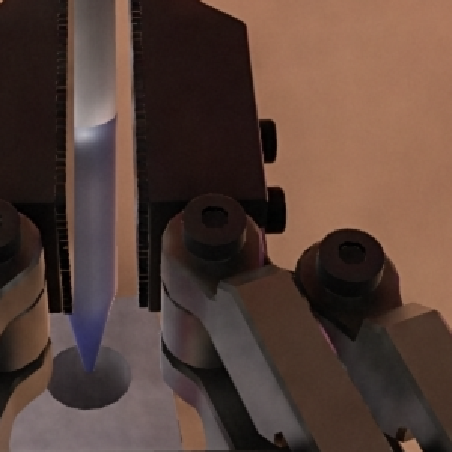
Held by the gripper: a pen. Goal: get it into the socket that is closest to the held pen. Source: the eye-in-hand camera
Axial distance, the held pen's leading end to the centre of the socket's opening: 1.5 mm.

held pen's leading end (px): (89, 369)
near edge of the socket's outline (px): (89, 410)
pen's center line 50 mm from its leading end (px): (82, 96)
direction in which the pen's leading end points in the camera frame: [0.01, 0.90, 0.44]
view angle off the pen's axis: 52°
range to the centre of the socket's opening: 22.8 cm
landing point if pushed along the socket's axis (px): (89, 375)
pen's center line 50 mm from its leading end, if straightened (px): (80, 126)
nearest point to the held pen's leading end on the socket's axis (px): (88, 369)

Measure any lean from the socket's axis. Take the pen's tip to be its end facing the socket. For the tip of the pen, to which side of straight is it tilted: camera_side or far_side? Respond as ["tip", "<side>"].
["tip", "camera_side"]

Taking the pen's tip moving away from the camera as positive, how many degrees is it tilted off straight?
-9°

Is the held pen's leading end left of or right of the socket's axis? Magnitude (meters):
right, 0.0003 m

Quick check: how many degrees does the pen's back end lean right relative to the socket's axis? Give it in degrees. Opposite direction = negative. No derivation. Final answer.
+1
